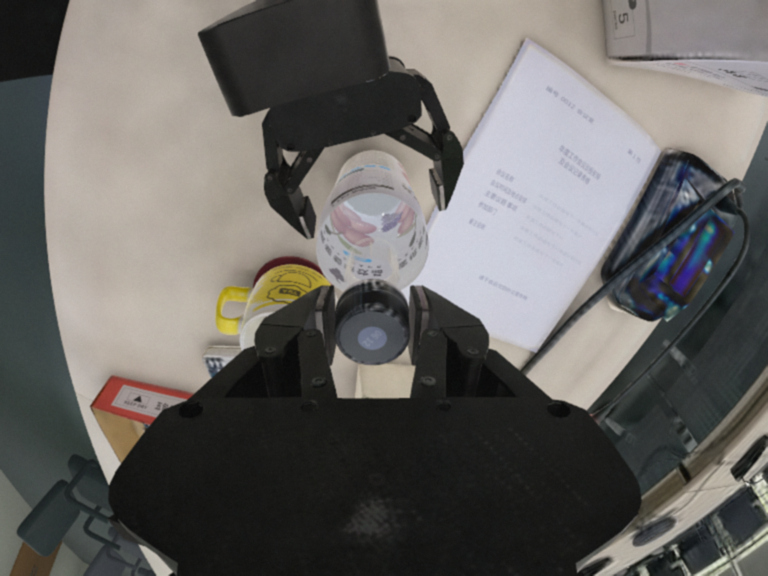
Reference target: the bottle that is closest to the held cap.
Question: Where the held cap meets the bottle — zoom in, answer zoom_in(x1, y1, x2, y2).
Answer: zoom_in(300, 210, 440, 350)
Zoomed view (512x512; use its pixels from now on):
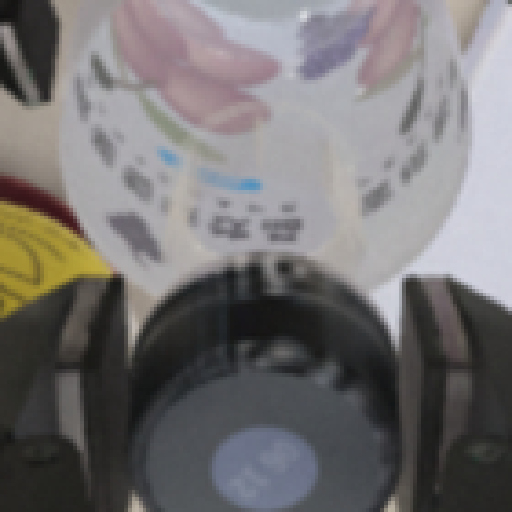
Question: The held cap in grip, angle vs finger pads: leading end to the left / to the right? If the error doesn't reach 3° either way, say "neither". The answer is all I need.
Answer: neither
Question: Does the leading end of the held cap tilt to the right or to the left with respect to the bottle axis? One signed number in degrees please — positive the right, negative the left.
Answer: 0
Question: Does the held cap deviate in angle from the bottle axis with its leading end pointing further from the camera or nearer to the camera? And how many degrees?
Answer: further, 1°
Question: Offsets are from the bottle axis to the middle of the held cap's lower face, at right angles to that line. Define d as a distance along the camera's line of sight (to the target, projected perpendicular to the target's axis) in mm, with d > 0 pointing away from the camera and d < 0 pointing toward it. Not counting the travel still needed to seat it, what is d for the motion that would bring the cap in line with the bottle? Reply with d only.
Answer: -5.1
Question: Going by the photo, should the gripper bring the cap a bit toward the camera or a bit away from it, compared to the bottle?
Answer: A bit toward the camera, 5.1 mm.
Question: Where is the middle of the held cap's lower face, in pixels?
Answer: (263, 366)
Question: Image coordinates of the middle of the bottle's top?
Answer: (263, 258)
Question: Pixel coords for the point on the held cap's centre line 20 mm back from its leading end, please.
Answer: (263, 467)
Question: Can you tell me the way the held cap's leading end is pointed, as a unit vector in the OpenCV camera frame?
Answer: [-0.03, -0.49, 0.87]
